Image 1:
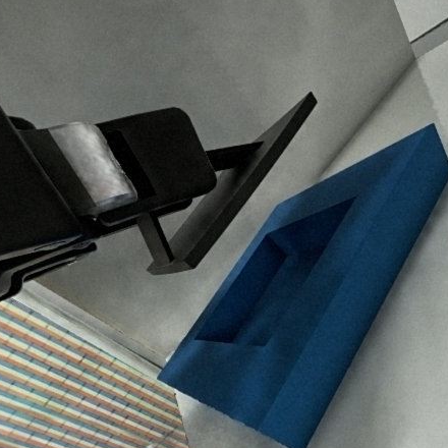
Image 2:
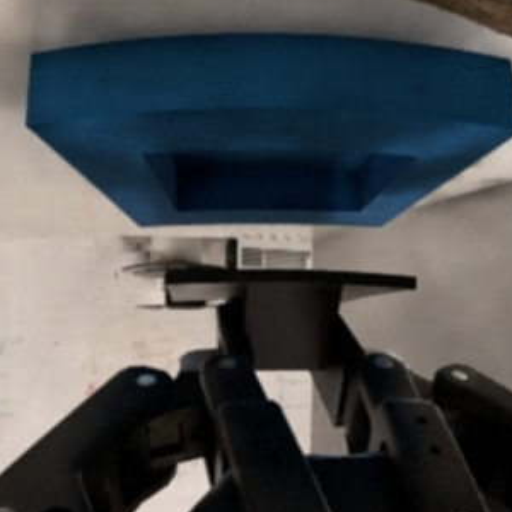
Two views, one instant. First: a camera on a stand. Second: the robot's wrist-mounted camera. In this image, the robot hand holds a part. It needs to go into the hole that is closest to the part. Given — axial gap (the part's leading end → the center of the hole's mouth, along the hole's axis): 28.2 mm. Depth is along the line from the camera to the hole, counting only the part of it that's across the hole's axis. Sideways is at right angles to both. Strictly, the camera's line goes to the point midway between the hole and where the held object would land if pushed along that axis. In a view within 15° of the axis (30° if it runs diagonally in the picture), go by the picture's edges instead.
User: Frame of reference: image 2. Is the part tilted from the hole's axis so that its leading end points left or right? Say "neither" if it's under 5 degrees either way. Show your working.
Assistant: Leading end at (274, 280)
20 mm back along its center line: (275, 343)
If it were straight, that would be at (275, 343)
The difference has a component of 0.0 px right
At about 3.18 px/mm, that's 0.0 / 3.18 = 0.0 mm
Its tail end leans asin(0.0 / 20) = 0° that way
Final answer: neither

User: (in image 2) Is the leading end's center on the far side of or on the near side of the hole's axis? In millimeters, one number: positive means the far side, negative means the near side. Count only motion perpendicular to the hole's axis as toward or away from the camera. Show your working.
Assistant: Image 2: leading end at (274, 280), hole at (274, 185)
Image 1: leading end at (224, 205), hole at (265, 276)
Let g be the gap along the axis, d the offset away from image 2's camera, and s the offset to the right in image 2
s ≈ -0.4 mm
In image 2 it looks 29.7 mm out along the axis: 0.97 g + 0.26 d = 29.7
In image 1 it looks -8.3 mm across the axis (down is positive): -0.87 d + 0.49 s = -8.3
Solving: g = 28.1 mm, d = 9.3 mm
Final answer: 9.3

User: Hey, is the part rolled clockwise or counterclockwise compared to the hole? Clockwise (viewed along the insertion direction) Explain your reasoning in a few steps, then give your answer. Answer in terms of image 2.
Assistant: Across its leading end, its midline runs from (169, 280) to (373, 283)
Matched to the hole, that would run from (170, 281) to (377, 282)
So it's rolled about 6° clockwise
Final answer: clockwise

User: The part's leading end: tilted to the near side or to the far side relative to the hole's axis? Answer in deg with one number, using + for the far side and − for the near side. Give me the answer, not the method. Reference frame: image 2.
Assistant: 1

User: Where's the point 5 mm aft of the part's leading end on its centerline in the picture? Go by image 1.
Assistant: (213, 194)

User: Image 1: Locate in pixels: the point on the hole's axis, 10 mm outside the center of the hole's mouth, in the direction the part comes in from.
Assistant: (248, 258)

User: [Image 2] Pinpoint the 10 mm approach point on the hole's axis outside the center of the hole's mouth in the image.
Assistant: (275, 217)

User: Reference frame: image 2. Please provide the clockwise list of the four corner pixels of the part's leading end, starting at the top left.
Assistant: (165, 266), (417, 272), (343, 291), (171, 289)

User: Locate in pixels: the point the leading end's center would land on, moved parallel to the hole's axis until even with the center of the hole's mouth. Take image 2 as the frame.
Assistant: (273, 193)

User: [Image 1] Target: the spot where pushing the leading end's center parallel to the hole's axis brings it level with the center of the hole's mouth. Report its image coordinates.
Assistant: (276, 259)
